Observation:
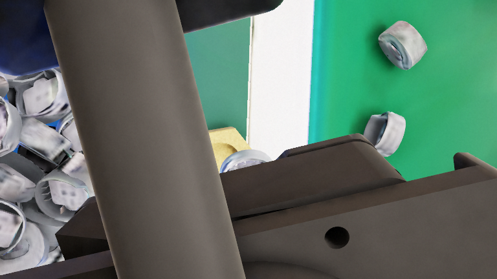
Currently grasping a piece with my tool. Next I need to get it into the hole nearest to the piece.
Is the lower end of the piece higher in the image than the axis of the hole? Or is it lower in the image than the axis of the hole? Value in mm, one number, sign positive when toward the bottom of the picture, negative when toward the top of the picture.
-7
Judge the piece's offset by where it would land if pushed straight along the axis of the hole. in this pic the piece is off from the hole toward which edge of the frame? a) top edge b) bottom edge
a
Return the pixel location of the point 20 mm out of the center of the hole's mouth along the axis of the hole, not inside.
(223, 177)
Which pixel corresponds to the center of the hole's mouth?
(218, 171)
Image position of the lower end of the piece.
(249, 180)
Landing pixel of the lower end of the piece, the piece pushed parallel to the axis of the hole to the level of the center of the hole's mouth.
(228, 158)
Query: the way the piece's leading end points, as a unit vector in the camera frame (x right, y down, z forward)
[-0.06, -0.26, 0.96]
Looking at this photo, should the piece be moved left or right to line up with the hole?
It should be moved left.
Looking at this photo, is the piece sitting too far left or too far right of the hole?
It's sitting too far right.
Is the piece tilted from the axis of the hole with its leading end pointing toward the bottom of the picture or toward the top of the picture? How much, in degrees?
9° up
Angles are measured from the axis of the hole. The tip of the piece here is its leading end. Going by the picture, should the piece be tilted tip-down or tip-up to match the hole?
tip-down
